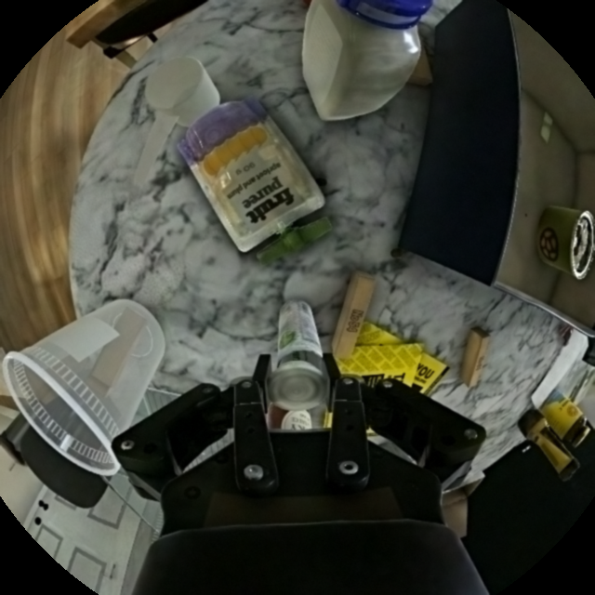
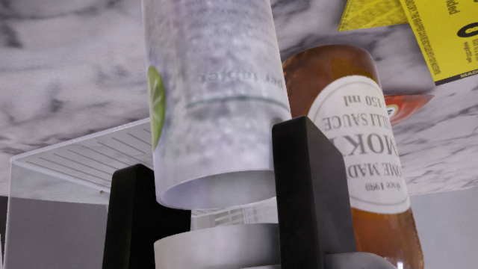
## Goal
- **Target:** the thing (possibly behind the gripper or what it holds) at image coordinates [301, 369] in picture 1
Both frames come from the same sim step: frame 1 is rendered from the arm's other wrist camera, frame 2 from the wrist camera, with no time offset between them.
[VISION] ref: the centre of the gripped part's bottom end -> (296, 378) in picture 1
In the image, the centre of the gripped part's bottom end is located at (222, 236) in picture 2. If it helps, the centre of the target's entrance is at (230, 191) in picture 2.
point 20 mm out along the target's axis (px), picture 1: (303, 390)
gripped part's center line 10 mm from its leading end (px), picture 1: (297, 390)
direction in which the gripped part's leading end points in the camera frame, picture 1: [-0.03, -0.38, 0.93]
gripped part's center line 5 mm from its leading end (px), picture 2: (225, 262)
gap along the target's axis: 8.5 mm
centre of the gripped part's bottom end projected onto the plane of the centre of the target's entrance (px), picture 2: (217, 195)
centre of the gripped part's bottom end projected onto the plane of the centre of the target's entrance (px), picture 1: (295, 370)
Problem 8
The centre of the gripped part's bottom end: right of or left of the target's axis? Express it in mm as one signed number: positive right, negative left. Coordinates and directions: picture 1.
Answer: -3.4
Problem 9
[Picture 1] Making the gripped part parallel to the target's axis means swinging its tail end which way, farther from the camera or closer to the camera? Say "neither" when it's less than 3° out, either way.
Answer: neither
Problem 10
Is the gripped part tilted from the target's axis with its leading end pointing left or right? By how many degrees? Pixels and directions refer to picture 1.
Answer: 1° right
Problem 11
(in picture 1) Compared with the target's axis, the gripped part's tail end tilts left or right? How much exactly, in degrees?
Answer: 1° left
